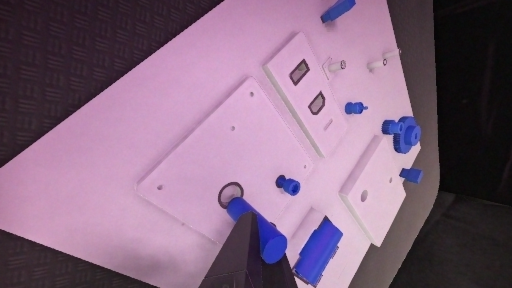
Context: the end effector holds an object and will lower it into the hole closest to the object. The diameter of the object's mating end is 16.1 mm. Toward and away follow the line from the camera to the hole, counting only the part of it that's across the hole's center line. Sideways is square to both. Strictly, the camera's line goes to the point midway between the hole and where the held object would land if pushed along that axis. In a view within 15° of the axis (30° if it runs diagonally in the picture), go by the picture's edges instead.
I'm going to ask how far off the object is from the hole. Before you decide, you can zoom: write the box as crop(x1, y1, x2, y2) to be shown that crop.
crop(200, 170, 300, 270)
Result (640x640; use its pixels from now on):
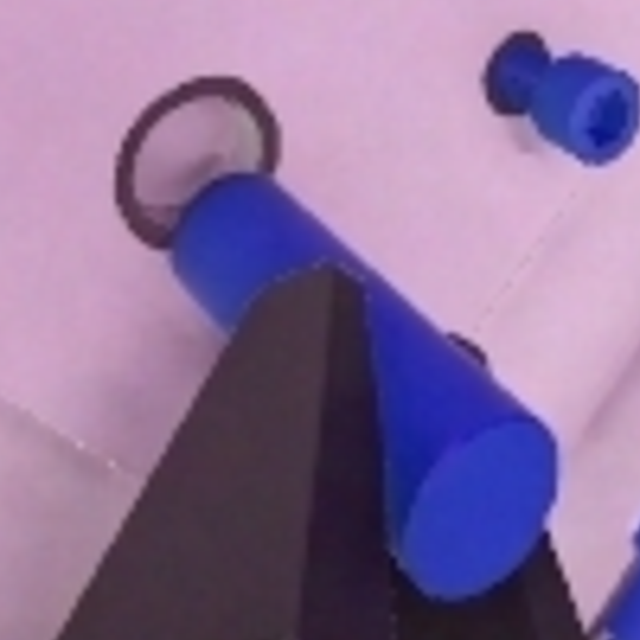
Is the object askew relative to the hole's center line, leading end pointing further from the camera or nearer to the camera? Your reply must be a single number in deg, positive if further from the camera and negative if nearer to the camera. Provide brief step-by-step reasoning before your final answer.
If it were straight, the object would be seen about 36° from end-on
It's seen about 38° from end-on
Its tail end leans 38 - 36 = 2° further from the camera, so its leading end points nearer to the camera
=> -2
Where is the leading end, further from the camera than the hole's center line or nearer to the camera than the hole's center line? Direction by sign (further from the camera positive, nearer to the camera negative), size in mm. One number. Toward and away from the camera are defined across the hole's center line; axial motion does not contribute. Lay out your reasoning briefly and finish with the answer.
Leading end at (230, 233), hole at (200, 165)
Gap along the axis ≈ 6.2 mm
Pushed straight in, it lands at (209, 212)
Its miss has a component of 38.8 px further from the camera
Scale that way ≈ 6.8 px/mm
Offset = 38.8 / 6.8 = 5.7 mm
=> 5.7
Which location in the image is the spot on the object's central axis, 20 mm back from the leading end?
(312, 321)
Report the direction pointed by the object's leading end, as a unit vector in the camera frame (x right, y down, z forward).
[-0.52, -0.16, 0.84]
